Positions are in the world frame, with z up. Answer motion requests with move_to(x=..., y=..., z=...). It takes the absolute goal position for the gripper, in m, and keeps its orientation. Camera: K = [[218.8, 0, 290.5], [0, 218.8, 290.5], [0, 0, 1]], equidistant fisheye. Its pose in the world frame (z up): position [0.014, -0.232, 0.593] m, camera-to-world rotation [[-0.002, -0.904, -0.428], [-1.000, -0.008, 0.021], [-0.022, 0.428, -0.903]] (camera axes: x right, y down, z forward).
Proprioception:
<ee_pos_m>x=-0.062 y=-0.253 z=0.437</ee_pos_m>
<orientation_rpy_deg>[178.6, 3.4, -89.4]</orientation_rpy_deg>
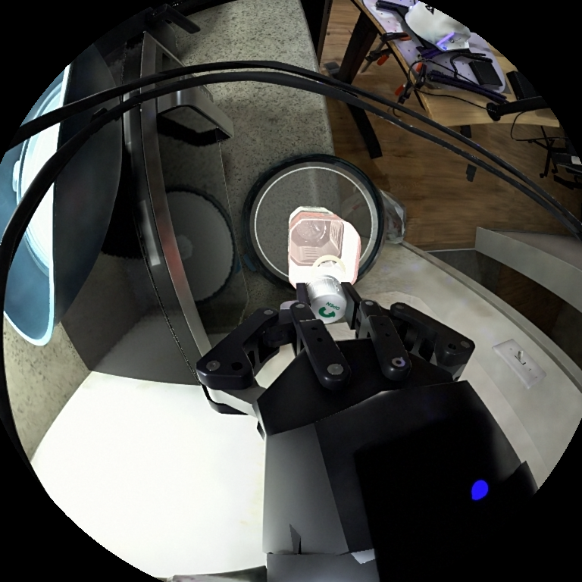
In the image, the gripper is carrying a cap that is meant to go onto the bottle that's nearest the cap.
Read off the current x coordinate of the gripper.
-0.062
